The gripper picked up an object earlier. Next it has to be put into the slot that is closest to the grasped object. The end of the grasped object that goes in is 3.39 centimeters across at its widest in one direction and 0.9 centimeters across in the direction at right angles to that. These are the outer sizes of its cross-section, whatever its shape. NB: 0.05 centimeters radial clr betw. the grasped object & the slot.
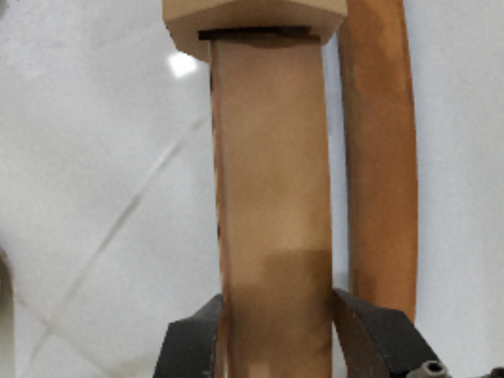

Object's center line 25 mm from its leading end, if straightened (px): (269, 112)
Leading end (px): (264, 36)
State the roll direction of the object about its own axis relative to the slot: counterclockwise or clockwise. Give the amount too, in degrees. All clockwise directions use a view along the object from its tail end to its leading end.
9° clockwise
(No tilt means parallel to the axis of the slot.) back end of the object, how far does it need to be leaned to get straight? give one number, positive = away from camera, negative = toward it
+3°
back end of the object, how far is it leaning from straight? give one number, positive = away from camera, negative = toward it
-3°
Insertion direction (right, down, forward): [-0.06, -0.96, -0.26]
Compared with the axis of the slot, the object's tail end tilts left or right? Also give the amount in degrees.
0°
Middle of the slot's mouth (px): (254, 32)
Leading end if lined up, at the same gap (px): (254, 36)
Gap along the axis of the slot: 1.7 mm
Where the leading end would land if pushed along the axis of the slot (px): (263, 31)
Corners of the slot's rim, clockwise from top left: (196, 30), (313, 25), (308, 35), (199, 40)
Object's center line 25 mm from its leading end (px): (269, 111)
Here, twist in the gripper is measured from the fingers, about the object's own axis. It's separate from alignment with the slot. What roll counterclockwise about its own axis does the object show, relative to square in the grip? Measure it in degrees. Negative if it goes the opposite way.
-9
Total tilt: 3°
